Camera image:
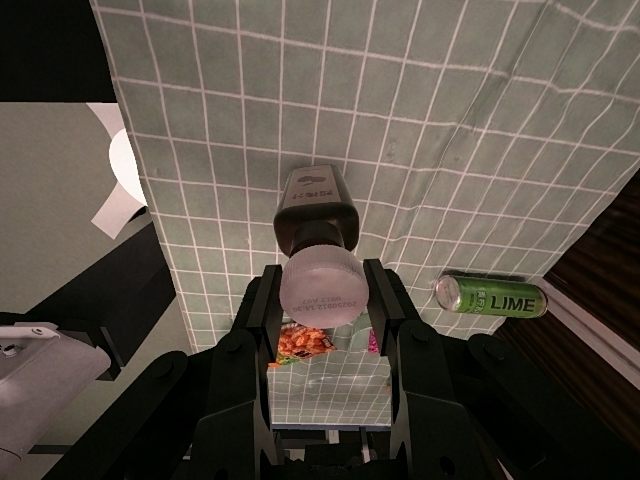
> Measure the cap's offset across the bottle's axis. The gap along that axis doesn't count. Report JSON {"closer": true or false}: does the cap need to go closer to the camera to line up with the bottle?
{"closer": false}
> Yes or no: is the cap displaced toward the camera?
Yes
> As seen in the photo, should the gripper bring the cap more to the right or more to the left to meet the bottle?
It should bring it more to the left.
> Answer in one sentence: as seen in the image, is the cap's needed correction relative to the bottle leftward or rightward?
Its needed correction is leftward.
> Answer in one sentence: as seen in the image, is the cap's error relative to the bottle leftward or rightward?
Its error is rightward.
